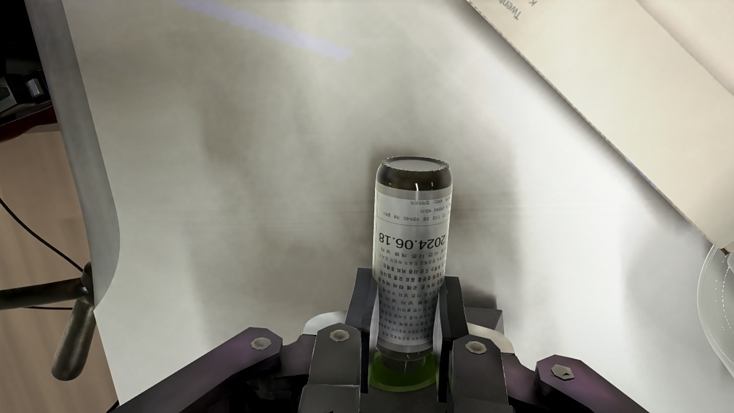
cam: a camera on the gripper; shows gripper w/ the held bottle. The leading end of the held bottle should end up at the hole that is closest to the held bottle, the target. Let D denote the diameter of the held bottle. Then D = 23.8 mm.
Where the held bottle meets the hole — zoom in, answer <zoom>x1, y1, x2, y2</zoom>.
<zoom>230, 113, 530, 413</zoom>
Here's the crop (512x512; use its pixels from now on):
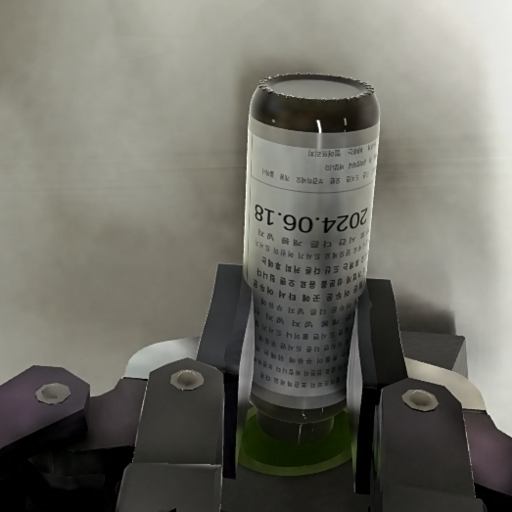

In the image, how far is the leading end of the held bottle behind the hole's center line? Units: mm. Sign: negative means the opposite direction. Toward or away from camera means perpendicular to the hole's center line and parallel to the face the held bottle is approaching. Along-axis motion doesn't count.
-1.5

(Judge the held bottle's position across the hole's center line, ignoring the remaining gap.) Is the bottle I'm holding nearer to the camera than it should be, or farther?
It's nearer than it should be.

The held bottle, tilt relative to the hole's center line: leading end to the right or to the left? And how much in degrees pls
Left, 8.8°

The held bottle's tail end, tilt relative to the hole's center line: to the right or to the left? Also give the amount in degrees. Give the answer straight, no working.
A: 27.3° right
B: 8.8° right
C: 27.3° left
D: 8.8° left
B

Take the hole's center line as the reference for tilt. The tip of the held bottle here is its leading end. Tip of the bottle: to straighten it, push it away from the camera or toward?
Toward

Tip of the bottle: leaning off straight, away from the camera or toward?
Away
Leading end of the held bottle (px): (294, 418)
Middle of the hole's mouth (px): (296, 431)
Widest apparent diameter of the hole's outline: 118 px
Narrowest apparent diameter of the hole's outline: 65 px
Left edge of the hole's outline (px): (238, 438)
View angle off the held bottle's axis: 53.1°
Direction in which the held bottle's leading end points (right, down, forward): [-0.03, 0.95, 0.32]
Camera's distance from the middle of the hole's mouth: 17.7 cm
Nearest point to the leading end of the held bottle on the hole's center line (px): (294, 414)
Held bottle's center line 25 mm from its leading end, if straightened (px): (281, 307)
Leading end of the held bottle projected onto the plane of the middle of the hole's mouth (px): (296, 435)
